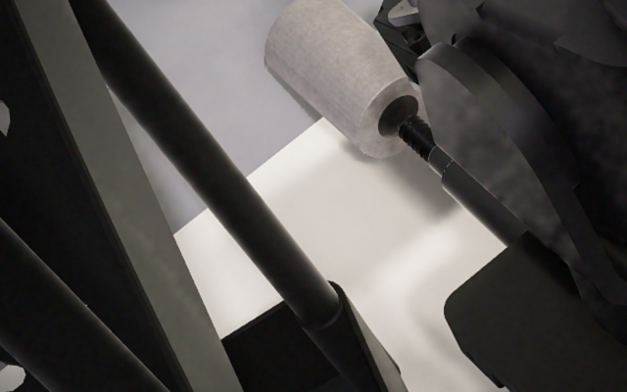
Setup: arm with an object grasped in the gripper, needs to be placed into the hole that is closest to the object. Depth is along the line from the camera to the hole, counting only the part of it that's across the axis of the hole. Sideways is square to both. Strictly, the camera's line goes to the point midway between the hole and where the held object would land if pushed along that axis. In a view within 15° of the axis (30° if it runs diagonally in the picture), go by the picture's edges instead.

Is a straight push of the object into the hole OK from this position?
Yes. It's lined up and straight, so slide it straight in.
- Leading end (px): [404, 122]
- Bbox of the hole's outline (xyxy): [378, 95, 418, 138]
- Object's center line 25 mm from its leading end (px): [458, 171]
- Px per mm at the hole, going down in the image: 3.5
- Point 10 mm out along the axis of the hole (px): [419, 135]
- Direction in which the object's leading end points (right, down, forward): [-0.57, -0.56, 0.61]
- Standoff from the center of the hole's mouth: 3 mm
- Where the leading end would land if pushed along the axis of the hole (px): [399, 117]
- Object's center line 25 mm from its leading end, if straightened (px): [459, 171]
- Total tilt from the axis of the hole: 0.8 degrees
